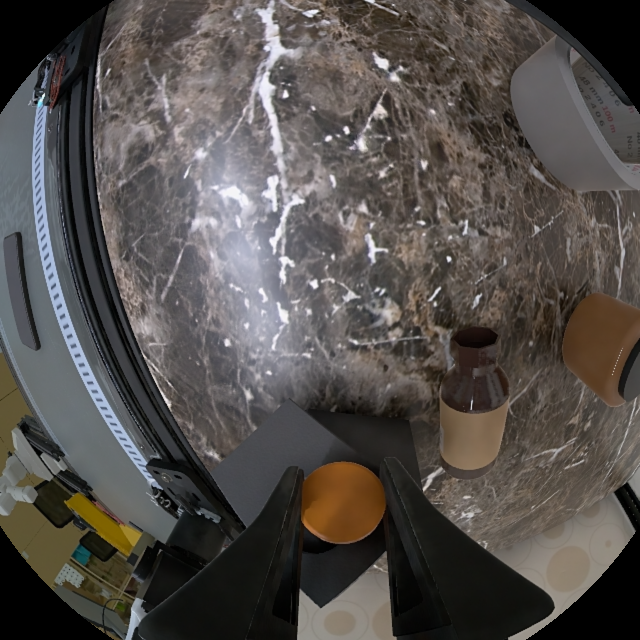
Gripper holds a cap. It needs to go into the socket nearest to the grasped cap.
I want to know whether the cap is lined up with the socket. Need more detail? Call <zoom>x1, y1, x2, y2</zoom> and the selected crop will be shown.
<zoom>220, 350, 510, 640</zoom>
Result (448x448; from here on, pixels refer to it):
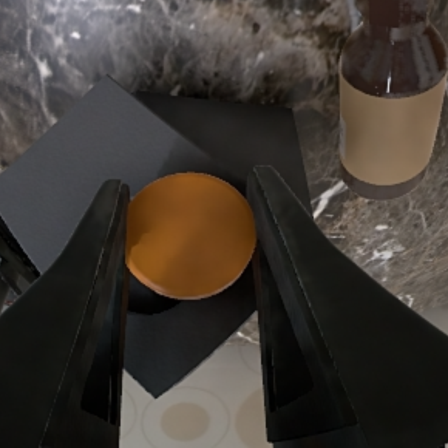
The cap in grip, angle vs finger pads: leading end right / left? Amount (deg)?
Right, 3 deg
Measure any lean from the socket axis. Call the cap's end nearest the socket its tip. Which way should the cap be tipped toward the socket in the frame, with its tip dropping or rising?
rising
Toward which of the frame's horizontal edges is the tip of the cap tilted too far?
Toward the bottom edge
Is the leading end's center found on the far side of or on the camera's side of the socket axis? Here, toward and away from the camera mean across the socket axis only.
Camera's side
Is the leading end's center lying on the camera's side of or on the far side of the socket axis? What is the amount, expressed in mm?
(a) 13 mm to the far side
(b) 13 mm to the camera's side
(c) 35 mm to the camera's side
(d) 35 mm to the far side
b
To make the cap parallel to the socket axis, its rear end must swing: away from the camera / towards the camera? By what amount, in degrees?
Away, 9 deg
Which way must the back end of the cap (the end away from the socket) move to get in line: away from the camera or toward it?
Away from the camera
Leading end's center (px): (189, 242)
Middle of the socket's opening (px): (139, 254)
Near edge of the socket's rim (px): (201, 275)
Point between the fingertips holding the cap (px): (186, 193)
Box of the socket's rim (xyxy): [79, 196, 204, 315]
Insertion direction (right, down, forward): [0.31, 0.71, 0.63]
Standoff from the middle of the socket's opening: 4 mm
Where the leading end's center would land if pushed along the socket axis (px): (192, 243)
